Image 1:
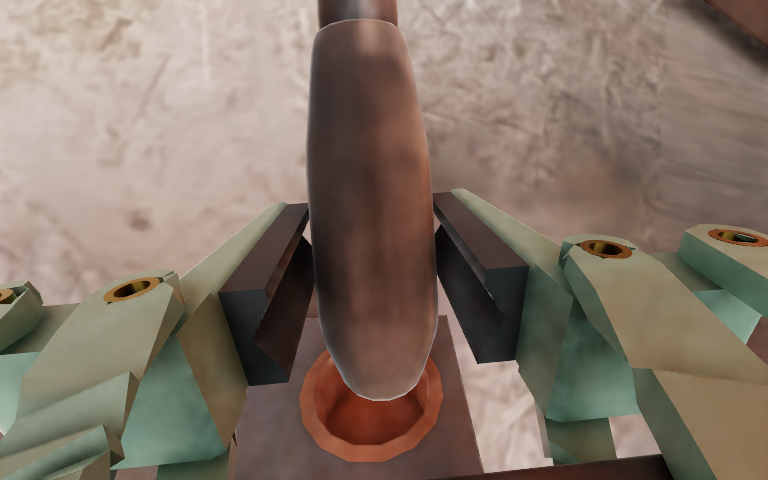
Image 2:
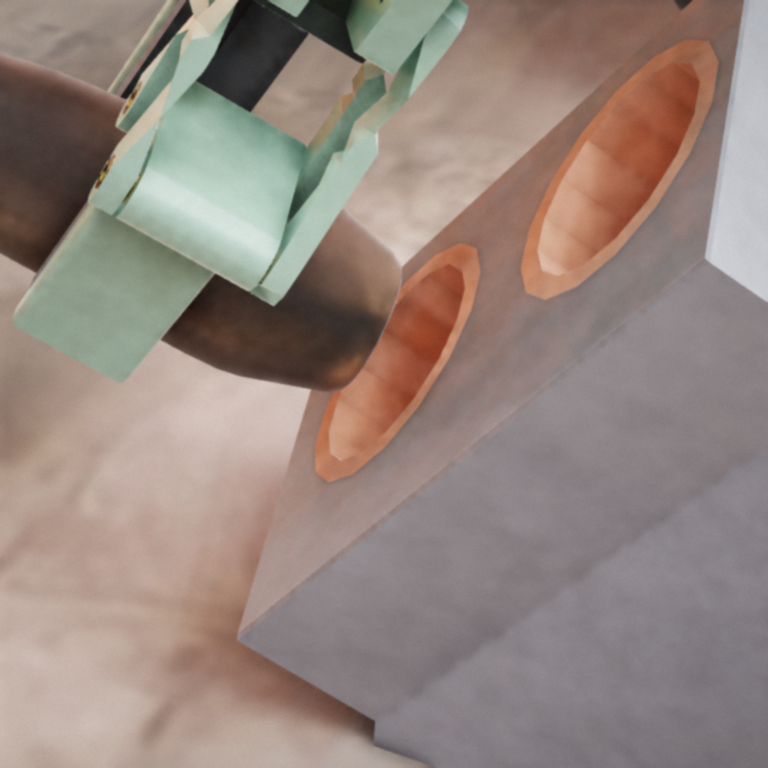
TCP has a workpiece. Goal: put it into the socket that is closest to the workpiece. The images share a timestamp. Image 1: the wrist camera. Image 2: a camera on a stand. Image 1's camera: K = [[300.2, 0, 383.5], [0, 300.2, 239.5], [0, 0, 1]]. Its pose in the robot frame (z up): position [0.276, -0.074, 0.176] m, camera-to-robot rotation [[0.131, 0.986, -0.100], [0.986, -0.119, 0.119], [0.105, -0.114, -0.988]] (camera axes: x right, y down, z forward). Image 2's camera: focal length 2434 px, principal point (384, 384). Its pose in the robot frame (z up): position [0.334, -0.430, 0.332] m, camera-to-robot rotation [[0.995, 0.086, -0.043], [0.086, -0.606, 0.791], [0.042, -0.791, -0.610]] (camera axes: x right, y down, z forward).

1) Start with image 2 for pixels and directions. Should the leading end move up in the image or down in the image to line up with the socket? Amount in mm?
3 mm down
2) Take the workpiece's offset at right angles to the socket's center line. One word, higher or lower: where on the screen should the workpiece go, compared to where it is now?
lower
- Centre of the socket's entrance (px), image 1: (371, 384)
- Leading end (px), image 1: (382, 371)
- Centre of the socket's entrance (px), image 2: (395, 361)
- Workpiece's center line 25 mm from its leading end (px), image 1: (378, 310)
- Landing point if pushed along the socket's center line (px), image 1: (383, 382)
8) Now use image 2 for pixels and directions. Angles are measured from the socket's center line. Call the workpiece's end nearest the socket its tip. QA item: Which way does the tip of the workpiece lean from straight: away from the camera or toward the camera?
The tip leans 6° toward the camera.
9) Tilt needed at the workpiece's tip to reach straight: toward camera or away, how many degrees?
Away, 6°
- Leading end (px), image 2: (372, 328)
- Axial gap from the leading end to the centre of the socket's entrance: 6 mm
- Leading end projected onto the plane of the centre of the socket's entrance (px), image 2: (398, 345)
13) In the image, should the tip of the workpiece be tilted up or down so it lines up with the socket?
down
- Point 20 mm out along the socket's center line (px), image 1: (367, 344)
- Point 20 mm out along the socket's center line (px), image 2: (307, 304)
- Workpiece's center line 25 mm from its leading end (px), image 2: (251, 269)
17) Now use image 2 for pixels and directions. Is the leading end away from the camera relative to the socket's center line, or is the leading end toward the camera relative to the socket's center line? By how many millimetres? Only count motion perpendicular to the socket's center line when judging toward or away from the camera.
4 mm away
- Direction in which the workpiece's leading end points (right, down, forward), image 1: [0.06, 0.94, 0.33]
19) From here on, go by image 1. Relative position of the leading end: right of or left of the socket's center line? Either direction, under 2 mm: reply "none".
Right
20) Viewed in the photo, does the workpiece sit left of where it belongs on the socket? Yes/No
No
